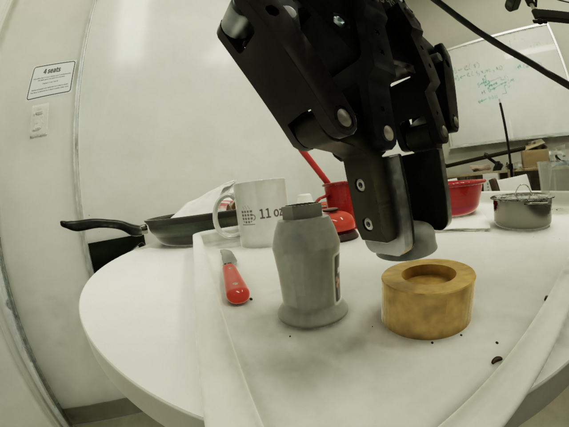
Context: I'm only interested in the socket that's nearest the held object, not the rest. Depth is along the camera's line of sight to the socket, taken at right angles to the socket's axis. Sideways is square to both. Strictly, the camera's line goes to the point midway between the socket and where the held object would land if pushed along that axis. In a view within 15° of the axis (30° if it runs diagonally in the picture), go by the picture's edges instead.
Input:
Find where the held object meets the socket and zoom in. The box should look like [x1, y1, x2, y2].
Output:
[260, 180, 470, 390]
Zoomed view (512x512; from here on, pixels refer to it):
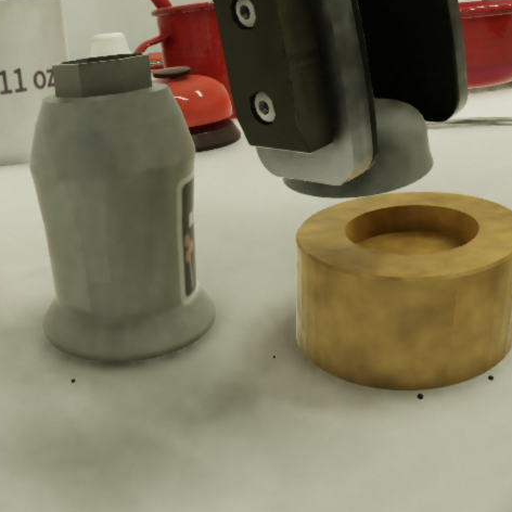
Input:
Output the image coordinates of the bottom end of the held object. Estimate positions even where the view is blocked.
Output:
(357, 167)
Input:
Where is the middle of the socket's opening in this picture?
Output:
(412, 227)
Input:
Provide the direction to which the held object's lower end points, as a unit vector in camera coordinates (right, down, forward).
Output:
[0.21, 0.97, 0.13]
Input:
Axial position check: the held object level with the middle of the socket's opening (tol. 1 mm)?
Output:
No
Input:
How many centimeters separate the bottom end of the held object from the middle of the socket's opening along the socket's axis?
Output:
1.9 cm
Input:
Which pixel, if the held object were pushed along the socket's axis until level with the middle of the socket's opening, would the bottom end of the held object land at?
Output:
(358, 258)
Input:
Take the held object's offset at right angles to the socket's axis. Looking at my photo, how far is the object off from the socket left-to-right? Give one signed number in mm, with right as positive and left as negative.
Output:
-11 mm
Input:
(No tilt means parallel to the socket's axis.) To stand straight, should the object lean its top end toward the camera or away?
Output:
away
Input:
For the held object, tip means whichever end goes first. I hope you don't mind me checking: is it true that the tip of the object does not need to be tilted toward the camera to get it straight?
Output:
No
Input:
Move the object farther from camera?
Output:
Yes
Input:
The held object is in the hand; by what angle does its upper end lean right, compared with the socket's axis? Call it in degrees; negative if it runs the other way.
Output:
-3
